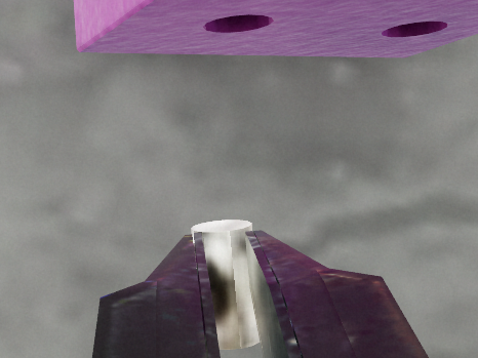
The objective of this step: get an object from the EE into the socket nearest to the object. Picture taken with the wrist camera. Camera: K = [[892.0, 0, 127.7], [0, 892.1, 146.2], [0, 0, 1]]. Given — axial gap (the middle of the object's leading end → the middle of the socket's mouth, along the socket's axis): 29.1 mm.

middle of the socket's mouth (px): [238, 24]
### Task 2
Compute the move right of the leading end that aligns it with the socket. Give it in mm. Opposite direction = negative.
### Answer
4.9
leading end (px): [221, 225]
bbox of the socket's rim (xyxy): [203, 14, 273, 32]
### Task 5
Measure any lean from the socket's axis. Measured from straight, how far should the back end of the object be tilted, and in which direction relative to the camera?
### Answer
11.5°, toward the camera
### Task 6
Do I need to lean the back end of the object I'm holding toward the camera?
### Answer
Yes.
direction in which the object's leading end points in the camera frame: [-0.10, -0.99, -0.09]
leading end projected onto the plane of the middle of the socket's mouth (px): [206, 36]
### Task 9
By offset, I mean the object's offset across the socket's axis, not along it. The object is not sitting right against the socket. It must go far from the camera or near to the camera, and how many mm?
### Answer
Near to the camera, by 6.4 mm.
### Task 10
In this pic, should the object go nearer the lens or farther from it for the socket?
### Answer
Nearer
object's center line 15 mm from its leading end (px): [230, 322]
